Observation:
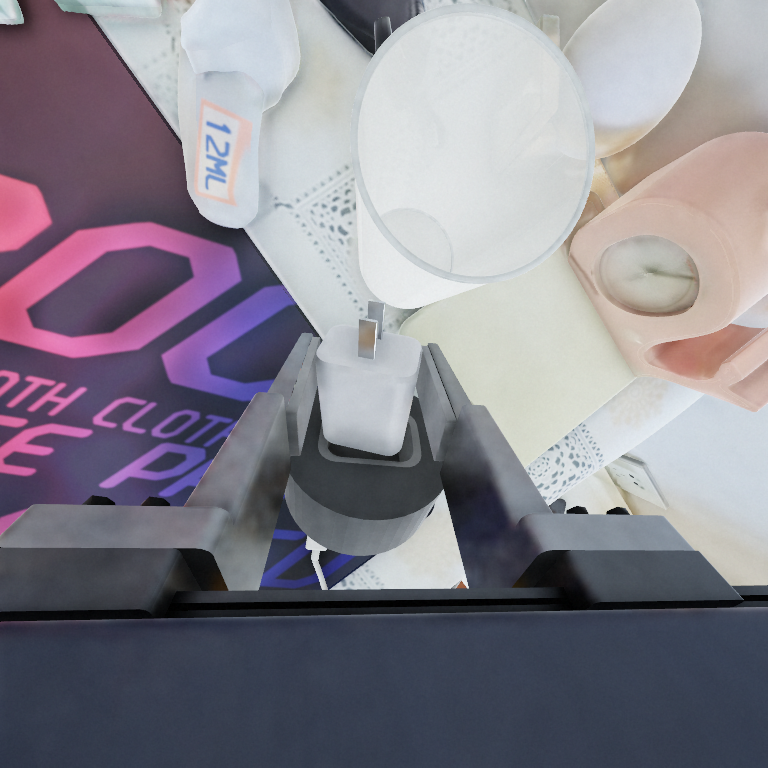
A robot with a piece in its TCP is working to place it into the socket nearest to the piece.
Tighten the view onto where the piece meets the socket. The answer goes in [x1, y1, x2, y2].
[190, 210, 480, 500]
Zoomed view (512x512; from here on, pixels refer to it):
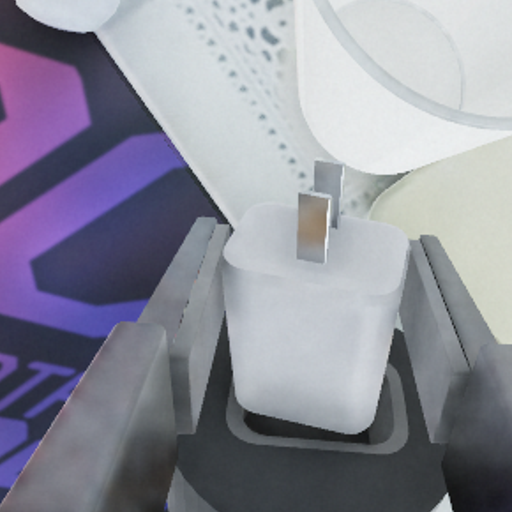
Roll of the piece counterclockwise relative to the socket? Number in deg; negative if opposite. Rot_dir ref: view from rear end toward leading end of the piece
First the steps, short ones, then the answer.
Across its leading end, its midline runs from [247, 374] to [374, 403]
Matched to the socket, that would run from [243, 386] to [375, 390]
So it's rolled about 13° clockwise
So: -13
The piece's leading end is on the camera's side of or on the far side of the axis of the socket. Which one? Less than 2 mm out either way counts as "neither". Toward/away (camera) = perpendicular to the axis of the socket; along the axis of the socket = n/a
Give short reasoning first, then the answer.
Leading end at [310, 388], socket at [319, 395]
Gap along the axis ≈ 3.1 mm
Pushed straight in, it lands at [308, 395]
Its miss has a component of 2.8 px towards the camera
Scale that way ≈ 2.62 px/mm
Offset = 2.8 / 2.62 = 1.1 mm
So: neither
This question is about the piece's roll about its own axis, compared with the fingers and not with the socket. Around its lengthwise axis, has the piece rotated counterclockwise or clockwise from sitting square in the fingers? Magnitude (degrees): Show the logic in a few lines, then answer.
Across its leading end, its midline runs from [247, 374] to [374, 403]
Square in the fingers, that would run from [243, 387] to [375, 390]
So it's rolled about 14° clockwise
So: 14° clockwise
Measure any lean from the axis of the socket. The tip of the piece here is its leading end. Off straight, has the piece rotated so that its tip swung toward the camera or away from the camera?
Away from the camera
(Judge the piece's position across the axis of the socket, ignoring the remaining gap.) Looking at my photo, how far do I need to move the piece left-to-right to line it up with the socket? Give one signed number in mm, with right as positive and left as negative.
+3.2 mm
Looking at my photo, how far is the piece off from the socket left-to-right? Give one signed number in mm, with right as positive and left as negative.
-3.2 mm
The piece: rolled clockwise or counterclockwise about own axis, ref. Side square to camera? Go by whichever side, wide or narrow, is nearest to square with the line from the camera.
Clockwise
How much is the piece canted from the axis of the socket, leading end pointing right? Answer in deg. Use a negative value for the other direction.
5
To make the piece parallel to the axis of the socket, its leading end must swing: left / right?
Left
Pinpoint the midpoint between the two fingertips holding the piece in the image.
[317, 263]
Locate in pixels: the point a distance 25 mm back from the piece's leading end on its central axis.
[313, 331]
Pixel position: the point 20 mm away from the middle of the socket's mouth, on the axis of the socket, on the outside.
[331, 348]
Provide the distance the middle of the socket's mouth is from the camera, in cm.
15.5 cm
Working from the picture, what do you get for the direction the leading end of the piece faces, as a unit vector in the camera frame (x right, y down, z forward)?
[-0.08, 0.70, 0.71]
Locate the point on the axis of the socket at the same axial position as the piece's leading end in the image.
[321, 388]
